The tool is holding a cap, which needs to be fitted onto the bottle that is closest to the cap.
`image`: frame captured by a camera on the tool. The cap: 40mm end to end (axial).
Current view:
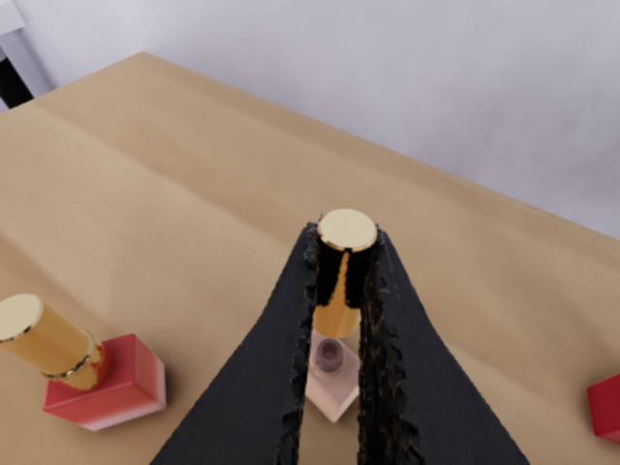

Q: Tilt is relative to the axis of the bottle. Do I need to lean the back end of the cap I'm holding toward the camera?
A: Yes.
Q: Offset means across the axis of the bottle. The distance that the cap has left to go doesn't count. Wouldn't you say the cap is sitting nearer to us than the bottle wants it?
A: No
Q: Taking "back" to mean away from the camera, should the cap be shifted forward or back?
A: forward
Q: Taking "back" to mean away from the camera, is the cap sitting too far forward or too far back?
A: too far back
